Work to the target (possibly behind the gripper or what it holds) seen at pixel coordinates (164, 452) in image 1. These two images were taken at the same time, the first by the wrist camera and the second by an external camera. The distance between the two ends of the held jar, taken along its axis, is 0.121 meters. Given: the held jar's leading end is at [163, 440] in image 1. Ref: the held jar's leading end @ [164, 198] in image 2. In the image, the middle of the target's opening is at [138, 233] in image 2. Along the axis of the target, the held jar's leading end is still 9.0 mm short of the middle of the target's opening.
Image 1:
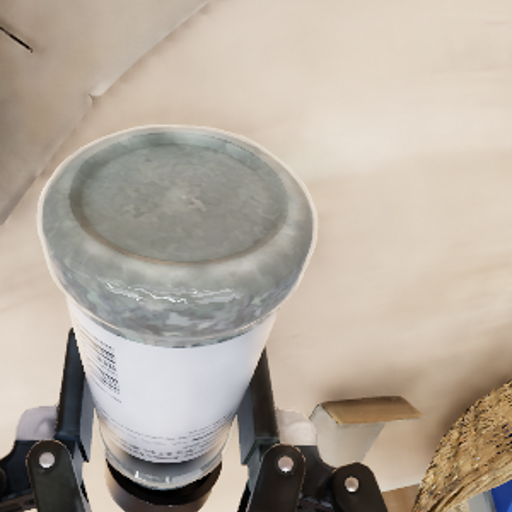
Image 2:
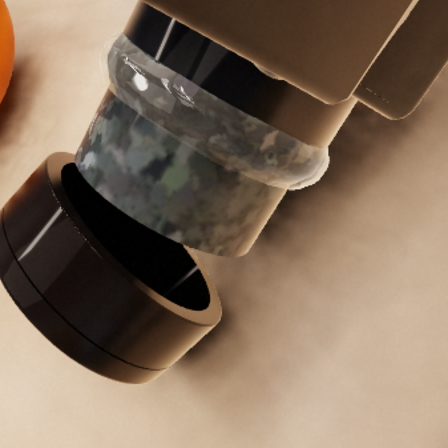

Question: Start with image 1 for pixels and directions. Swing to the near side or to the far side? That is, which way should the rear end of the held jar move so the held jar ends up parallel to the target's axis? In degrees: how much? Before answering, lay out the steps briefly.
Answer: If it were straight, the held jar would be seen about 35° from end-on
It's seen about 20° from end-on
Its rear end leans 35 - 20 = 15° to the near side, so its leading end points to the far side
So: 15° to the far side
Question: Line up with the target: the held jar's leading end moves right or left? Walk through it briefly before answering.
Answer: Leading end at [163, 440], target at [164, 452]
Gap along the axis ≈ 9.0 mm
Pushed straight in, it lands at [160, 451]
Its miss has a component of 4.5 px left
Scale that way ≈ 2.4 px/mm
Offset = 4.5 / 2.4 = 1.9 mm
So: Right
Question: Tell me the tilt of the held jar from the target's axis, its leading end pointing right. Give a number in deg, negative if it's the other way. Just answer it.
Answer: +3
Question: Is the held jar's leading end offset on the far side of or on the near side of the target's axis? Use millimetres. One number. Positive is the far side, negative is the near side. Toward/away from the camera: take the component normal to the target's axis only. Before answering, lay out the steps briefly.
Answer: Image 1: leading end at [163, 440], target at [164, 452]
Image 2: leading end at [164, 198], target at [138, 233]
Let g be the gap along the axis, d the offset away from image 1's camera, and s the offset to the right in image 1
s ≈ -1.9 mm
In image 1 it looks 4.5 mm out along the axis: 0.55 g + 0.83 d + 0.01 s = 4.5
In image 2 it looks 9.0 mm out along the axis: 0.96 g + 0.15 d - 0.25 s = 9.0
Solving: g = 9.0 mm, d = -0.5 mm
So: -0.5
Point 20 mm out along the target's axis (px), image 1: [172, 424]
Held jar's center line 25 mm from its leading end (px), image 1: [164, 415]
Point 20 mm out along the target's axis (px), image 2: [205, 166]
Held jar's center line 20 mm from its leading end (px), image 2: [211, 114]
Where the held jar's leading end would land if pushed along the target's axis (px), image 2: [135, 227]
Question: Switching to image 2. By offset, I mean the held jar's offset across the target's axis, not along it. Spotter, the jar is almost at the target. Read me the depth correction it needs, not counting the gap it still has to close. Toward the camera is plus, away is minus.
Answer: +1.4 mm
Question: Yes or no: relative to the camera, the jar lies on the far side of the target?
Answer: Yes
